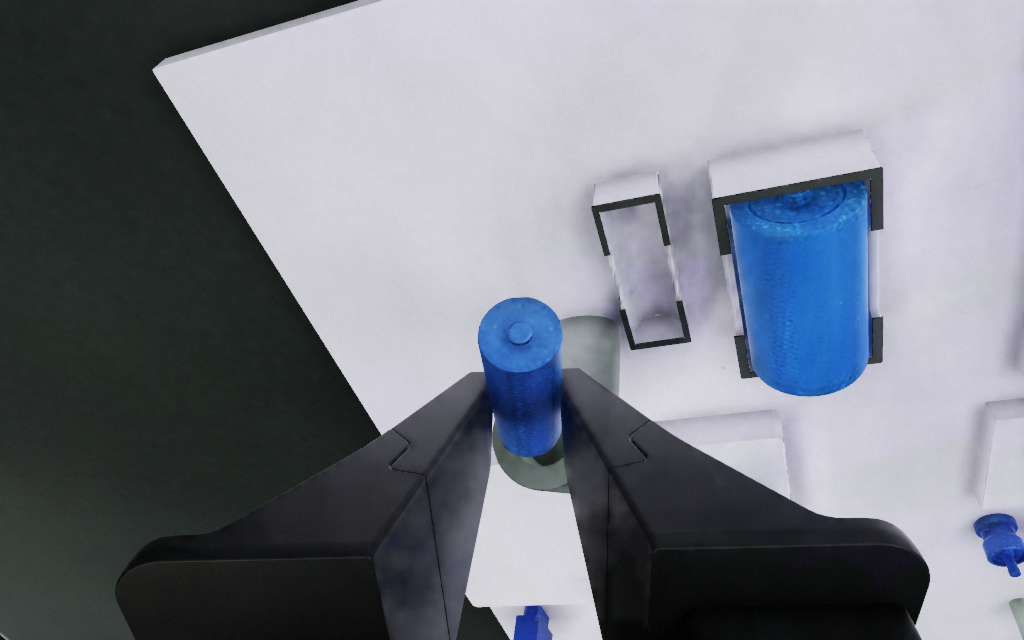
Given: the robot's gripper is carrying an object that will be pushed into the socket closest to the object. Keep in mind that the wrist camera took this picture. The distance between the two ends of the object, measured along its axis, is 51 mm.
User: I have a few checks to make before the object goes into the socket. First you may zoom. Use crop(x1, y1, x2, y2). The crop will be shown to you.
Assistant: crop(360, 230, 670, 540)
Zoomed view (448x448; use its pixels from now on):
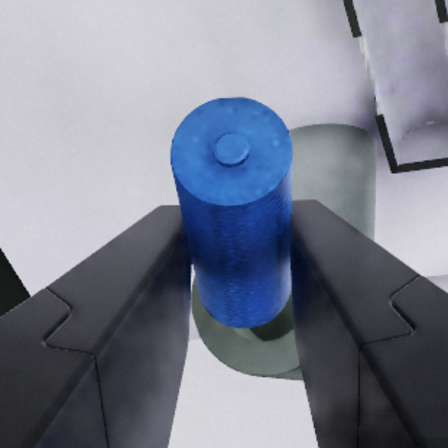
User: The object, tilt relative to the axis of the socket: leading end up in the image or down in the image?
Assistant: Down
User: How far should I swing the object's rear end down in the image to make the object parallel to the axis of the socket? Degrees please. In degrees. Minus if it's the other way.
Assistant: 17
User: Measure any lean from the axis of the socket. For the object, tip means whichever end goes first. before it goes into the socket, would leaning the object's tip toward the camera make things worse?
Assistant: no
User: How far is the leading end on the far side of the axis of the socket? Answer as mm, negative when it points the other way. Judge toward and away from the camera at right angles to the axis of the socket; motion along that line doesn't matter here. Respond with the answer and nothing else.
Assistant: -2
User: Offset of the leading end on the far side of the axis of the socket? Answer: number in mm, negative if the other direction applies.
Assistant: -2
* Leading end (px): (244, 285)
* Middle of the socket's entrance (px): (263, 296)
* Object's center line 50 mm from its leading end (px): (228, 148)
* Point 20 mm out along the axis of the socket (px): (228, 283)
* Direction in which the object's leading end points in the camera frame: [0.06, 0.45, 0.89]
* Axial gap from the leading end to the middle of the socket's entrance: 19 mm
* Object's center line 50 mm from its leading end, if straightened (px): (116, 239)
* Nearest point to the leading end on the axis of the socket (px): (229, 284)
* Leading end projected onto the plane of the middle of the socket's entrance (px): (277, 297)
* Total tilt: 19 deg
